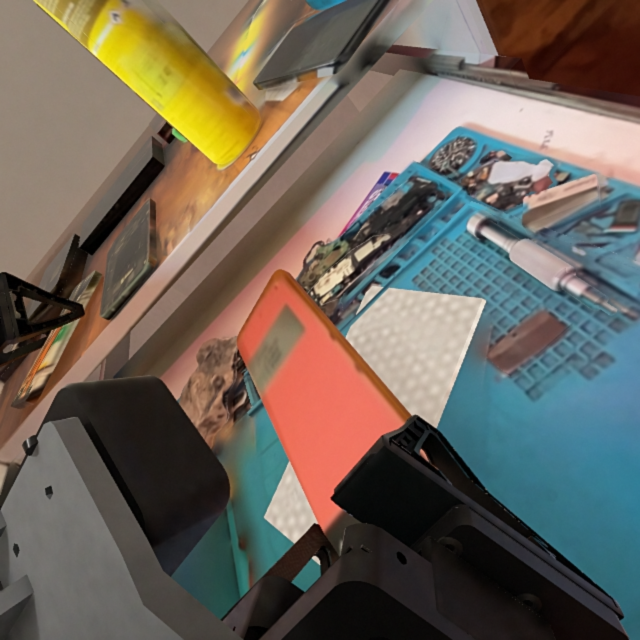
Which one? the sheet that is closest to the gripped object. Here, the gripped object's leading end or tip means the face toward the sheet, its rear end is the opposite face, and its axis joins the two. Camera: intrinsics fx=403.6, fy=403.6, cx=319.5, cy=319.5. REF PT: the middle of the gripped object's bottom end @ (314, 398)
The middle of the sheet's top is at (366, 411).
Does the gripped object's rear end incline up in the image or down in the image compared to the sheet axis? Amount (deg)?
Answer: Down, 16°
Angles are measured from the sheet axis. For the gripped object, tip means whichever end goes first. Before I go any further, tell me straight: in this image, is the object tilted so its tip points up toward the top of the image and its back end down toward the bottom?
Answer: Yes
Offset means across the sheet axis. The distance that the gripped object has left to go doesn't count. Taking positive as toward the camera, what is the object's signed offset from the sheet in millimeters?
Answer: +9 mm
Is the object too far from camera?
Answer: No
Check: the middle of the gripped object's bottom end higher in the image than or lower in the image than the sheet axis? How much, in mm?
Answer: Lower, 8 mm
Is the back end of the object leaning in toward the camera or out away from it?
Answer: toward
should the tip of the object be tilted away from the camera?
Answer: no
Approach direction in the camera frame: [0.63, 0.47, 0.62]
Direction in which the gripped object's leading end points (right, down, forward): [0.69, 0.21, 0.69]
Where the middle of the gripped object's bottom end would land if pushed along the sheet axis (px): (369, 428)
